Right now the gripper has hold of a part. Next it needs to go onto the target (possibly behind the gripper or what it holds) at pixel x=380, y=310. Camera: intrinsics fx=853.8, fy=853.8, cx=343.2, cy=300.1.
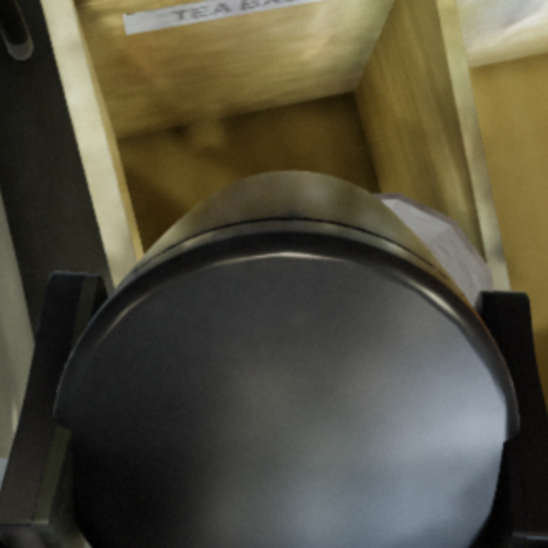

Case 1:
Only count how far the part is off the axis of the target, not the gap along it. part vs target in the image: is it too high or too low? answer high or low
low
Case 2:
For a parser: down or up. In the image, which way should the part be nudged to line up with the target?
up
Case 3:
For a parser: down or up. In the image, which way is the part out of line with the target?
down
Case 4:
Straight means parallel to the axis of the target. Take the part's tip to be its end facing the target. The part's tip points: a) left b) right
b
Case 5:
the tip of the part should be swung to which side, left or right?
left
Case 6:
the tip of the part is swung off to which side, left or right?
right
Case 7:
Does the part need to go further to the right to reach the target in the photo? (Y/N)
Y
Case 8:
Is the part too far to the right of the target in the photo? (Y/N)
N
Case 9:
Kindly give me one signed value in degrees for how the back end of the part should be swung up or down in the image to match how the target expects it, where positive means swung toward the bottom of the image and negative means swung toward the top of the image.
-30°
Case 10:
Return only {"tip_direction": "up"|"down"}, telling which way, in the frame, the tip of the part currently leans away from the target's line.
{"tip_direction": "up"}
